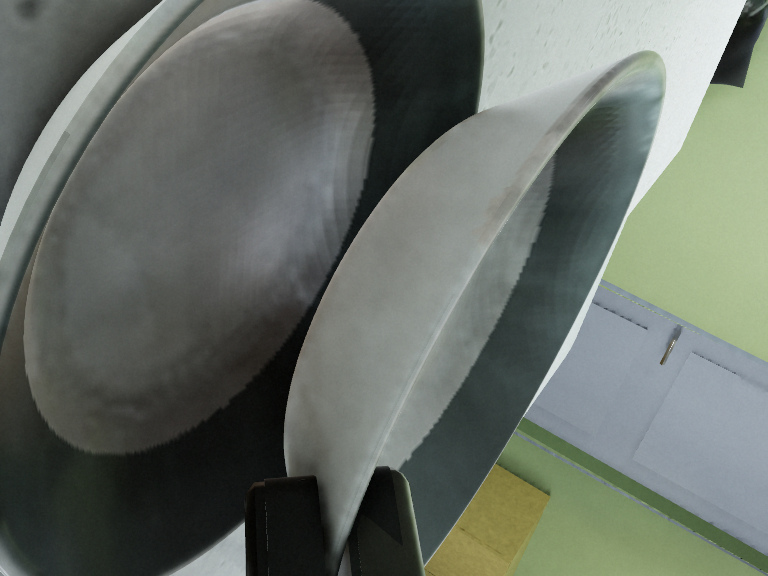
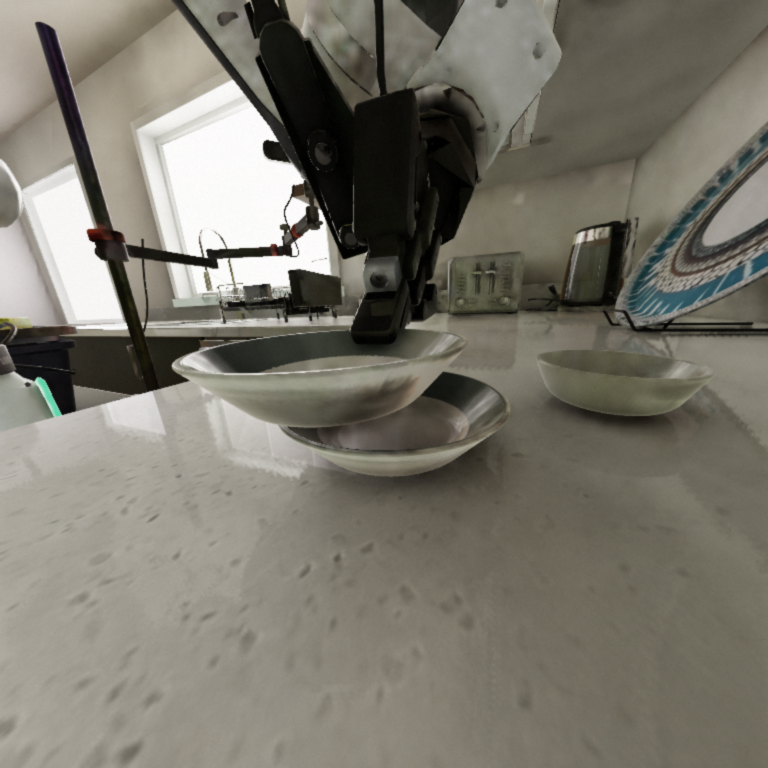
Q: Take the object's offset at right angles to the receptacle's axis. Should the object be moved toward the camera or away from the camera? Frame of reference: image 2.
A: away from the camera
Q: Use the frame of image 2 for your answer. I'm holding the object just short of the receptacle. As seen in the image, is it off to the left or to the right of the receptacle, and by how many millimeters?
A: To the left, 20 mm
